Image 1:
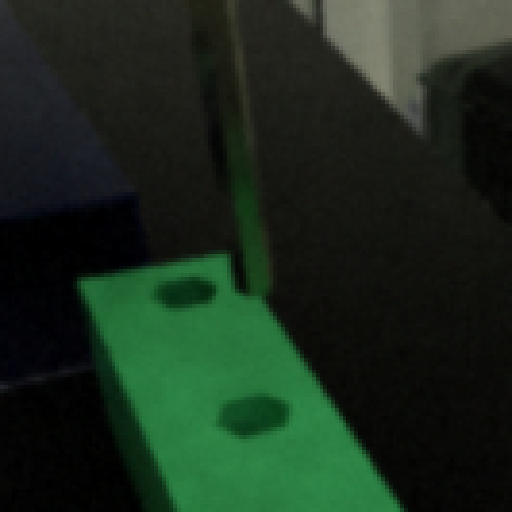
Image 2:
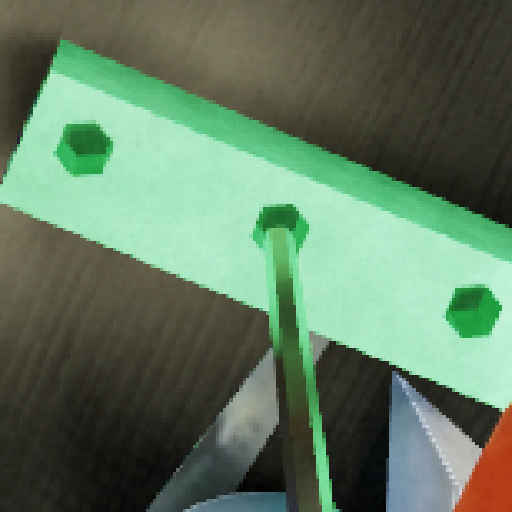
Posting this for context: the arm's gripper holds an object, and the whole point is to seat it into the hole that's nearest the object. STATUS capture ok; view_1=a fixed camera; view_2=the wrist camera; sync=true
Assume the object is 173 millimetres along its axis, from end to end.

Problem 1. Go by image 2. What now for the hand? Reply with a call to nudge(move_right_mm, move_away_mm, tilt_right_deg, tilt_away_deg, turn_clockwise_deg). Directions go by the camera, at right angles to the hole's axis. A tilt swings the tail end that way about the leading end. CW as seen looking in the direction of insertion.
nudge(0.5, 3.4, -1, 2, 0)
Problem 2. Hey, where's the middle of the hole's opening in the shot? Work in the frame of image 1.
(253, 415)
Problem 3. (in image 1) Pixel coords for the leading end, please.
(254, 291)
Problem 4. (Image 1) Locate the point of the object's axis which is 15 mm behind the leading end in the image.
(242, 166)
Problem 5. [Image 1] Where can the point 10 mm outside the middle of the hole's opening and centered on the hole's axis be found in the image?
(243, 343)
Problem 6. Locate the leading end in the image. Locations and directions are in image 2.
(278, 239)
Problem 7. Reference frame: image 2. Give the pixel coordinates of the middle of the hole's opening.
(280, 231)
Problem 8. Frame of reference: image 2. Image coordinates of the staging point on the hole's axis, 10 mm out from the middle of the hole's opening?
(283, 250)
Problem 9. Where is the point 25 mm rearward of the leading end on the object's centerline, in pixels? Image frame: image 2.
(288, 288)
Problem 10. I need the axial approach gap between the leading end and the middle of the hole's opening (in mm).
15
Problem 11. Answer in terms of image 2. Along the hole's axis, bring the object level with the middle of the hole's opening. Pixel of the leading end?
(273, 210)
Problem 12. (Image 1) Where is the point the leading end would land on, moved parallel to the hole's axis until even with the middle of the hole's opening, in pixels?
(269, 400)
